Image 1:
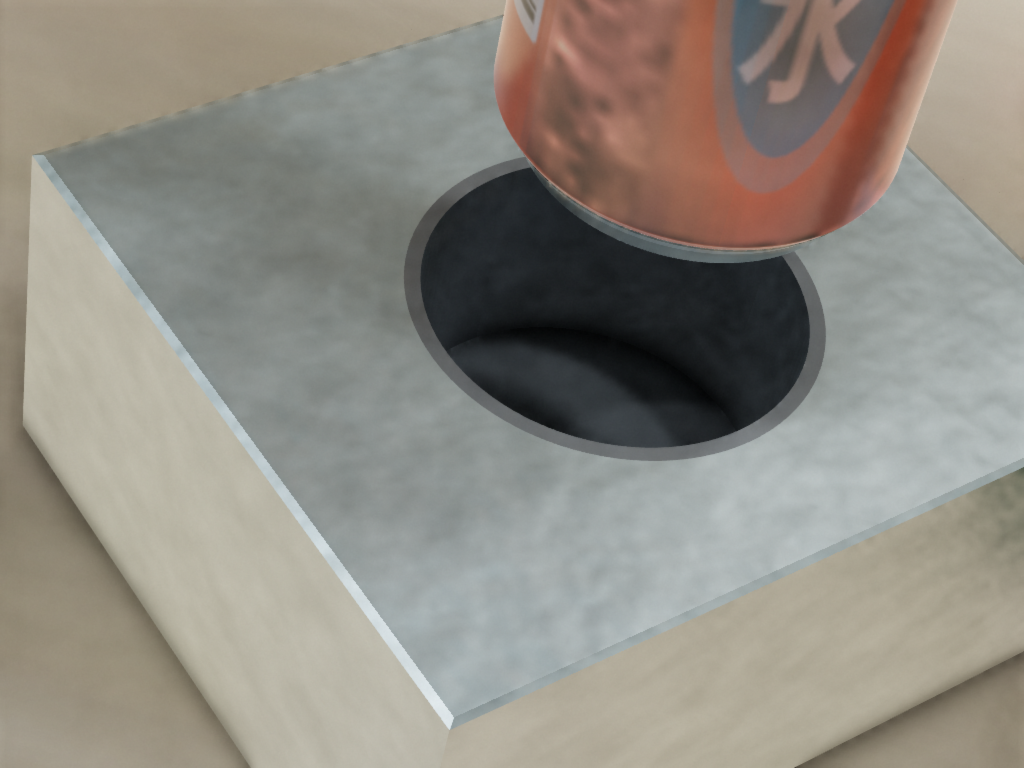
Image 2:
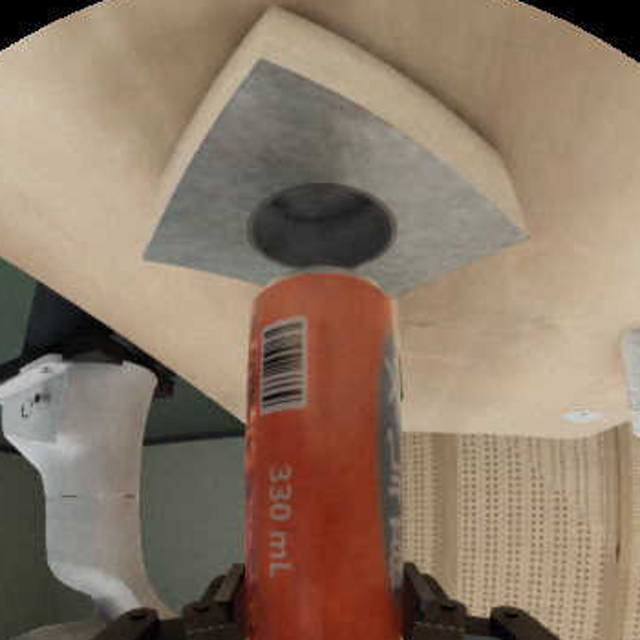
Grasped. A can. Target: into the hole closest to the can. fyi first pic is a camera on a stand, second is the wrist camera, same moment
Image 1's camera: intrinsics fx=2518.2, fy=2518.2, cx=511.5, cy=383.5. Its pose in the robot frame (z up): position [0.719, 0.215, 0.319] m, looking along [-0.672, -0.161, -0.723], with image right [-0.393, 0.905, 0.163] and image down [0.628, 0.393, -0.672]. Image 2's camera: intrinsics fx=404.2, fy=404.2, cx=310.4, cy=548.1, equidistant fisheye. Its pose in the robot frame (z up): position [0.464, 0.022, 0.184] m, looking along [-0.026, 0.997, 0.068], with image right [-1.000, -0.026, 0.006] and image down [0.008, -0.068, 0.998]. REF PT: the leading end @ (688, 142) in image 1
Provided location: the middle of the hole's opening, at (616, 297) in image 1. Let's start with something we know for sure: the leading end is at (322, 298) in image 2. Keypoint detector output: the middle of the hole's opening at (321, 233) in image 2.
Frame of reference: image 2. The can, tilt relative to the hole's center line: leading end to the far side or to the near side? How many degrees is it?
far side, 1°
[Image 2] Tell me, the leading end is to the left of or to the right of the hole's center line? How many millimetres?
left, 0.5 mm
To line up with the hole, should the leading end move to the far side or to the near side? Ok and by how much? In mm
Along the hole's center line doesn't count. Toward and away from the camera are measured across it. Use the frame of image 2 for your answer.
near side, 3.9 mm
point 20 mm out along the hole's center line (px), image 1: (643, 199)
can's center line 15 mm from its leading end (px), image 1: (711, 58)
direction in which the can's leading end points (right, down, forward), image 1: [-0.15, 0.67, 0.72]
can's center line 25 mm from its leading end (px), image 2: (323, 352)
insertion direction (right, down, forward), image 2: [-0.01, -1.00, -0.07]
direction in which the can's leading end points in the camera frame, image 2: [0.00, -1.00, -0.05]
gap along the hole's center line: 33.1 mm
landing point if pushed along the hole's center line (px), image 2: (321, 238)
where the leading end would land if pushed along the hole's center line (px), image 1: (640, 309)
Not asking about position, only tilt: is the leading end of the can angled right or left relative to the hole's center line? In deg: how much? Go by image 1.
right, 1°
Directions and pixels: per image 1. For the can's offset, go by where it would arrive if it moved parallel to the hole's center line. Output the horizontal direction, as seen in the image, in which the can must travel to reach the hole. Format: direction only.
left
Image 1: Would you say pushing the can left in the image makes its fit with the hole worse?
No
